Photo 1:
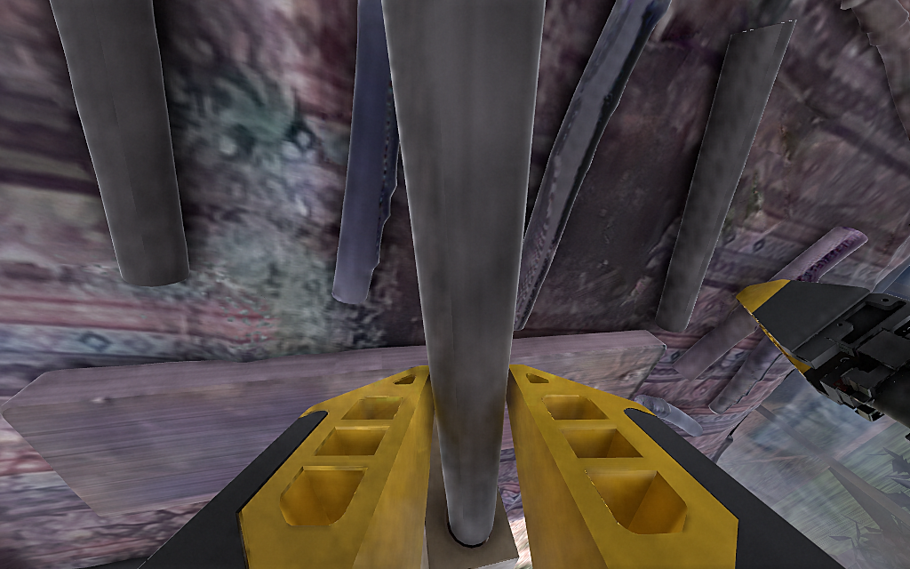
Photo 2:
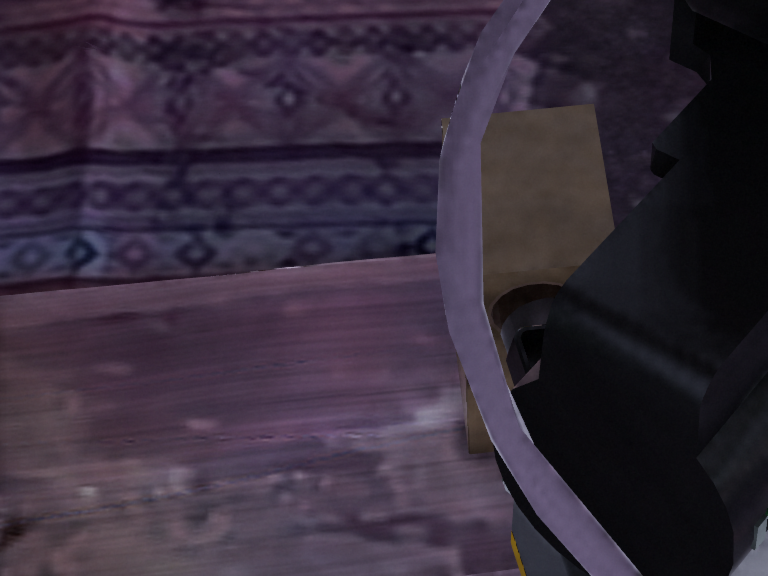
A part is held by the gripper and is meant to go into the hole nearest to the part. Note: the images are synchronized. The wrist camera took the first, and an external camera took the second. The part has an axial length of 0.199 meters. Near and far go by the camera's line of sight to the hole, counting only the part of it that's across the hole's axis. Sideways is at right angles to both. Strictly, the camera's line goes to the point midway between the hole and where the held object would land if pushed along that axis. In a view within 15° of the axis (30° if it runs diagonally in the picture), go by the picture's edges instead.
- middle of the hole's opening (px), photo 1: (469, 517)
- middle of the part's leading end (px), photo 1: (471, 515)
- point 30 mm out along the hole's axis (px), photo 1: (478, 487)
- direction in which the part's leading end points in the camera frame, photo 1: [0.04, 0.84, 0.54]
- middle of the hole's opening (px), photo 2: (535, 310)
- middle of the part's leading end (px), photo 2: (540, 324)
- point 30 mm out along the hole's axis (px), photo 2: (548, 397)
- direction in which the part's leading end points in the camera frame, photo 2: [-0.25, -0.74, 0.62]
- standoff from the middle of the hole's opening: 6 mm
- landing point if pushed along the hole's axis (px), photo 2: (537, 306)
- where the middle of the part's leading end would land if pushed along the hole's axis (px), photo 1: (469, 521)

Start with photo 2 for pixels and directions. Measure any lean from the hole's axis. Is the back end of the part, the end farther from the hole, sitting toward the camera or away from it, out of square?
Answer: Toward the camera

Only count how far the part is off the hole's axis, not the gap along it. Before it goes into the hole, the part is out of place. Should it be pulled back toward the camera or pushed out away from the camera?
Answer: Pushed out
